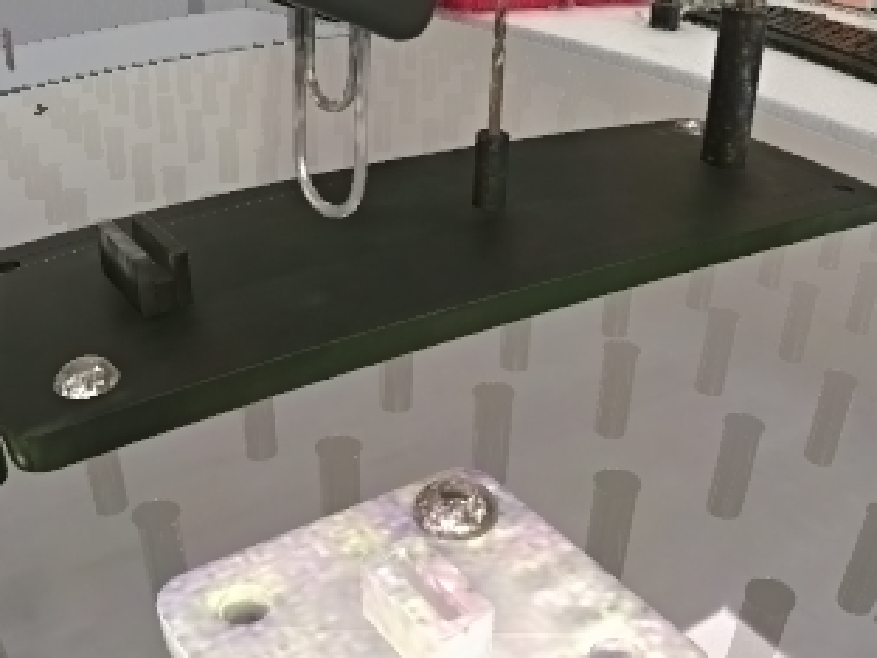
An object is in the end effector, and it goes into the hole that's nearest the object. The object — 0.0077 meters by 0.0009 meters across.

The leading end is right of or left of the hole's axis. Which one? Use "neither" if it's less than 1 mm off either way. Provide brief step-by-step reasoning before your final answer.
Leading end at (328,216), hole at (425,582)
Gap along the axis ≈ 32.2 mm
Pushed straight in, it lands at (341,559)
Its miss has a component of 83.9 px left
Scale that way ≈ 11.29 px/mm
Offset = 83.9 / 11.29 = 7.4 mm
Answer: left
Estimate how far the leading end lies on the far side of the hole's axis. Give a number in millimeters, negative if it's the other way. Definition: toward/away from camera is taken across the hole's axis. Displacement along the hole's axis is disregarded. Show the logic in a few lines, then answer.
Leading end at (328,216), hole at (425,582)
Gap along the axis ≈ 32.2 mm
Pushed straight in, it lands at (341,559)
Its miss has a component of 24.4 px away from the camera
Scale that way ≈ 7.53 px/mm
Offset = 24.4 / 7.53 = 3.2 mm
Answer: 3.2
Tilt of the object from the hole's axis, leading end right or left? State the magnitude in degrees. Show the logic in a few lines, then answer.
Leading end at (328,216)
10 mm back along its center line: (330,80)
If it were straight, that would be at (326,80)
The difference has a component of 3.8 px right
At about 14.78 px/mm, that's 3.8 / 14.78 = 0.3 mm
Its rear end leans asin(0.3 / 10) = 2° that way, so its leading end points left
Answer: left, 2°
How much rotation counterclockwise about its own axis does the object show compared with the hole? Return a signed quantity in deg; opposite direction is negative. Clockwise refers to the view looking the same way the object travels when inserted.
9
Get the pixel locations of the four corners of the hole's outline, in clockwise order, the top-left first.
(384,556), (405,547), (469,610), (447,620)
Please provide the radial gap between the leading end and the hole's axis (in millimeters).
8.1 mm
